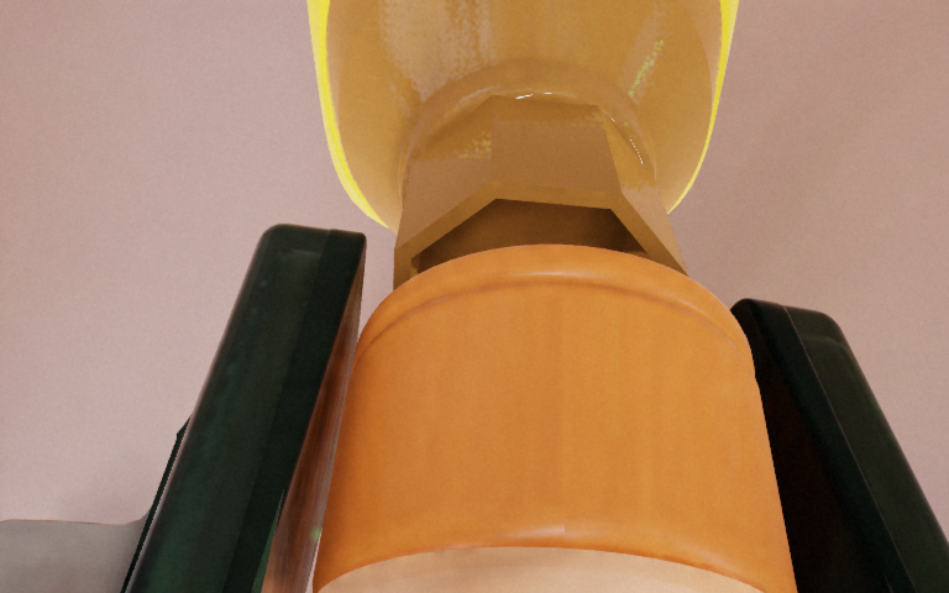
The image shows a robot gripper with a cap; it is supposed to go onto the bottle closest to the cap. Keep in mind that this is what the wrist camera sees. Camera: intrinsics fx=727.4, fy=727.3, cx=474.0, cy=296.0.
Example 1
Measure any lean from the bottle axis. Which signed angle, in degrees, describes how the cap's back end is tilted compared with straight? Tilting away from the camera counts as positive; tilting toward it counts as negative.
+12°
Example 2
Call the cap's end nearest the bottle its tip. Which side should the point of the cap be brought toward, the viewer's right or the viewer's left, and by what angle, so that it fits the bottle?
The viewer's left, 4°
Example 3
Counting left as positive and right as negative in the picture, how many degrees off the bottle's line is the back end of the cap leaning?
4°
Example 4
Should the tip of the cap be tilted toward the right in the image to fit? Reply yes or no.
no
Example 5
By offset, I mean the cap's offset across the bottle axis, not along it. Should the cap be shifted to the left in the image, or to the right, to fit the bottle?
It should be shifted to the left.
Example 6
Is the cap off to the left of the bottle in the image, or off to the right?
It's off to the right.
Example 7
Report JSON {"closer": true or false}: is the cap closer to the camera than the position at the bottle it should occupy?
{"closer": false}
